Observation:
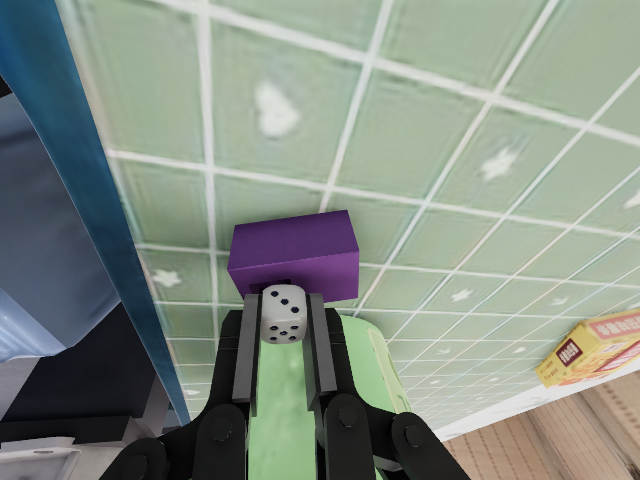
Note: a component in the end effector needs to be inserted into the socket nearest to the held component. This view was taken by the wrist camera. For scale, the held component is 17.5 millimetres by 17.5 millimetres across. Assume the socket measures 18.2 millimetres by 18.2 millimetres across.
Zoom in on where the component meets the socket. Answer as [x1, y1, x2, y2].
[220, 230, 340, 350]
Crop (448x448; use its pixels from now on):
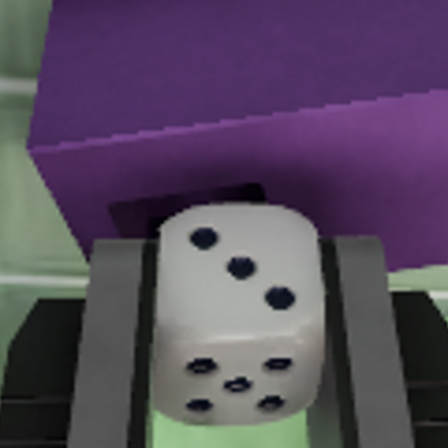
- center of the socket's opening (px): (199, 236)
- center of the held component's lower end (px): (234, 248)
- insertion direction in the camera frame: [-0.11, -0.70, 0.71]
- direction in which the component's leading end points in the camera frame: [-0.13, -0.65, 0.75]
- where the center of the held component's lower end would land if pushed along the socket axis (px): (234, 214)
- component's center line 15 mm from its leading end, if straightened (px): (236, 370)

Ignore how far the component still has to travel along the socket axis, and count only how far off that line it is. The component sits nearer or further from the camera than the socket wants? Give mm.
Nearer, 4.4 mm.

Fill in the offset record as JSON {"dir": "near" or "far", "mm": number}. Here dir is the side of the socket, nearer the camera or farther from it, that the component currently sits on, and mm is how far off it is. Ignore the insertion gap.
{"dir": "near", "mm": 4.4}

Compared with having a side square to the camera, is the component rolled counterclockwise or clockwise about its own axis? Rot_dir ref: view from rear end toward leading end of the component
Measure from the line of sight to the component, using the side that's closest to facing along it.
clockwise

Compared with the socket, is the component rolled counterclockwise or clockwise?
clockwise

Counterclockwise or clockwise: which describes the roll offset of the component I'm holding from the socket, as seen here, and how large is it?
Clockwise, 14°.

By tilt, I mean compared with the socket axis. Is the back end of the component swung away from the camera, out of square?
No
